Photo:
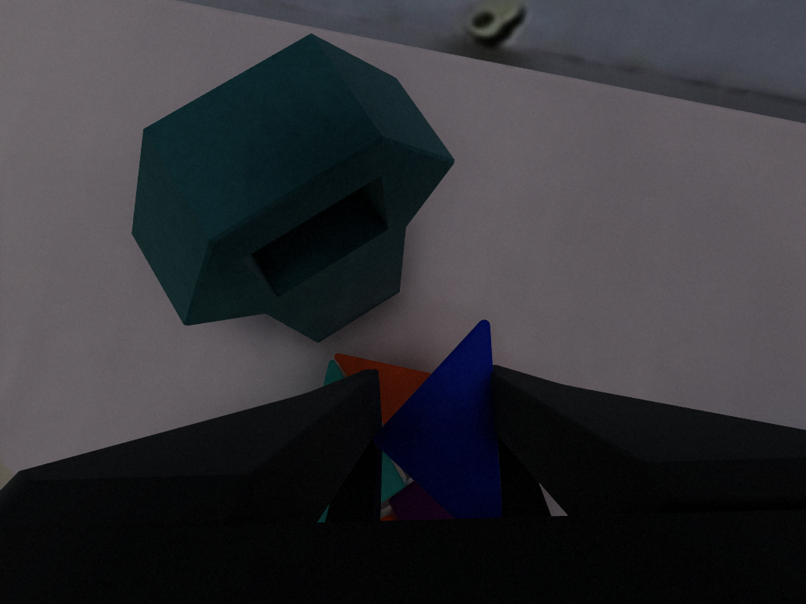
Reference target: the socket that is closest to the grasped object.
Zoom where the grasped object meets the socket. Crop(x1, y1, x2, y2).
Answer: crop(130, 60, 630, 560)
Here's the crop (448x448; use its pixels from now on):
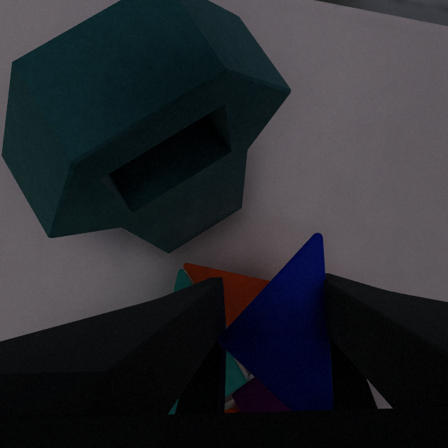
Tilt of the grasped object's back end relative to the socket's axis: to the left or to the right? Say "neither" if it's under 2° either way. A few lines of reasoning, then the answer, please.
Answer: Leading end at x=267, y=292
10 mm back along its center line: x=304, y=325
If it were straight, that would be at x=294, y=333
The difference has a component of 12.3 px to the right
At about 4.93 px/mm, that's 12.3 / 4.93 = 2.5 mm
Its back end leans asin(2.5 / 10) = 14° that way, so its leading end points to the left
=> right
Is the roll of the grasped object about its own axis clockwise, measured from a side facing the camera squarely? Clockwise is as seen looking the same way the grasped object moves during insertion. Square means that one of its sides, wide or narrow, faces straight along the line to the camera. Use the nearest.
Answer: yes
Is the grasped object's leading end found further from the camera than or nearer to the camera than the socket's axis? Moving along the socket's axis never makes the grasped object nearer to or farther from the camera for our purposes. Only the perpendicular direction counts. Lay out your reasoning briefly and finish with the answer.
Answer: Leading end at x=267, y=292, socket at x=174, y=163
Gap along the axis ≈ 35.0 mm
Pushed straight in, it lands at x=179, y=156
Its miss has a component of 3.1 px nearer to the camera
Scale that way ≈ 1.52 px/mm
Offset = 3.1 / 1.52 = 2.0 mm
=> nearer
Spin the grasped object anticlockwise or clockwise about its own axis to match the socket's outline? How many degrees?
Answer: 0°
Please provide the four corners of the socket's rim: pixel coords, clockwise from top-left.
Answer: x=99, y=179, x=225, y=103, x=231, y=151, x=132, y=212
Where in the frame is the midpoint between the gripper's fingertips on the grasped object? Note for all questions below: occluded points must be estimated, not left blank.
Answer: x=270, y=304
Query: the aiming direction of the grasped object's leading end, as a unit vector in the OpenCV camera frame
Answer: [-0.73, -0.66, 0.19]
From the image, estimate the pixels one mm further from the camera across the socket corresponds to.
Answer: 1.5
